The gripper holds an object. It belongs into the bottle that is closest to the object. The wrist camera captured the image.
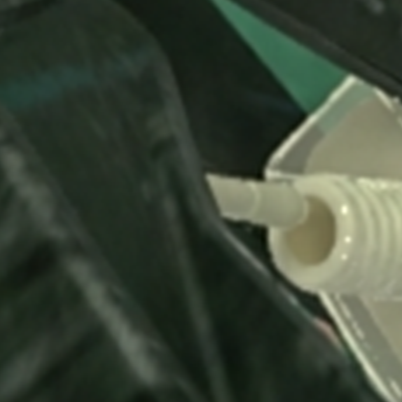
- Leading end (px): (301, 209)
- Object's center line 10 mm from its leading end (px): (242, 199)
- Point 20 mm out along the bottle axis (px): (183, 209)
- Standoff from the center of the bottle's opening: 1.4 mm
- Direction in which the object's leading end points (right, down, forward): [0.57, 0.23, 0.79]
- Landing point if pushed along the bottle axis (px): (309, 210)
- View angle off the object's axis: 35°
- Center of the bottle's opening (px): (308, 230)
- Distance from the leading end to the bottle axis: 2.0 mm
